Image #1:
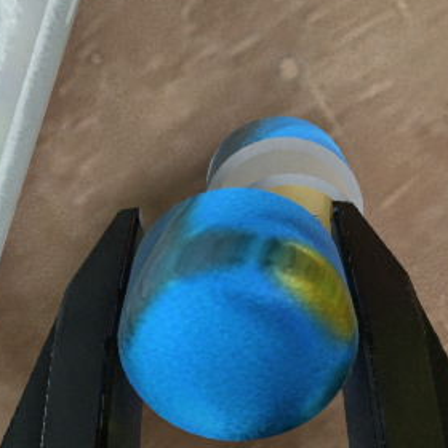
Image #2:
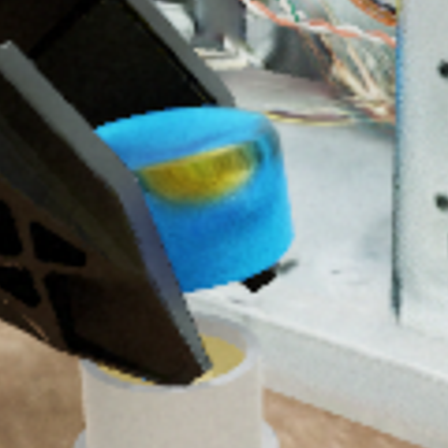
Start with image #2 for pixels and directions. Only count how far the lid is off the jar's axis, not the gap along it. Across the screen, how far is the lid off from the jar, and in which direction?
2.8 mm to the right

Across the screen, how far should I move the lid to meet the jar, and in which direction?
2.8 mm to the left

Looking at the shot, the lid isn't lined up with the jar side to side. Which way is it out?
Right

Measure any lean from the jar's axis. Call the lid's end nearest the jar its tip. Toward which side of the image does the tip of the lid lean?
Right

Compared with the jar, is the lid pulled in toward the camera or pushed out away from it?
Pushed out

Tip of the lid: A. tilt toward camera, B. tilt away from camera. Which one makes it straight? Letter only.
B

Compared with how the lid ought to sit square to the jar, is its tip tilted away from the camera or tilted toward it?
Toward it

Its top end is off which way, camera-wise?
Away from the camera.
